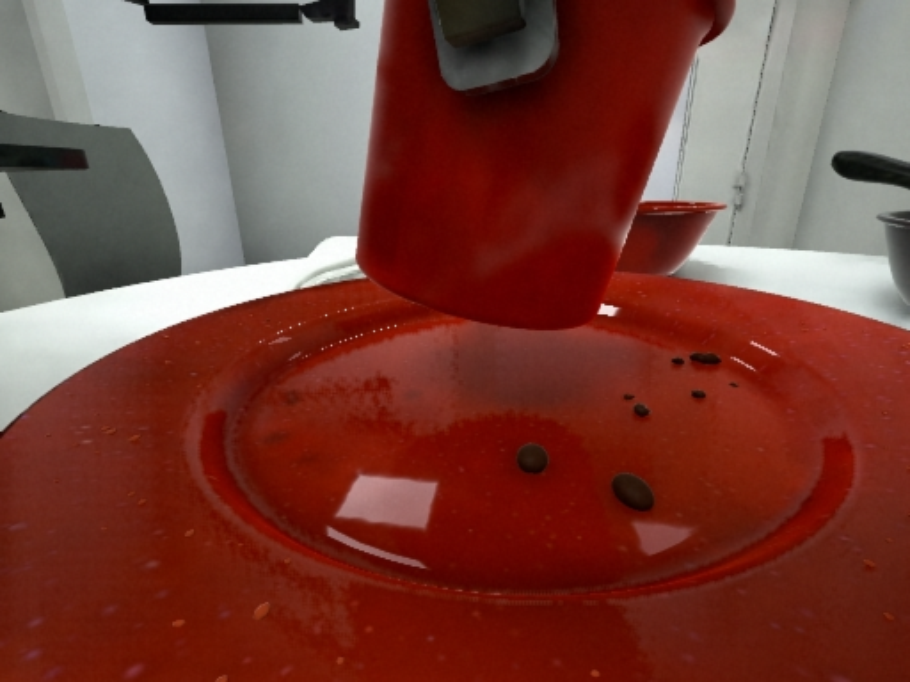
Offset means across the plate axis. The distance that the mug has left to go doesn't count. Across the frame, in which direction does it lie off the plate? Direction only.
left
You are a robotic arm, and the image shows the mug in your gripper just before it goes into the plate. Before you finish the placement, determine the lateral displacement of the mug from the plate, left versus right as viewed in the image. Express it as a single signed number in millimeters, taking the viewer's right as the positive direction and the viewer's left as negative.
-1.1 mm
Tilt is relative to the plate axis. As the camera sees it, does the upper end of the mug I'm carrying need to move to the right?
No
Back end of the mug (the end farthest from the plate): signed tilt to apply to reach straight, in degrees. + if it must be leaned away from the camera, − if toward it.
3°
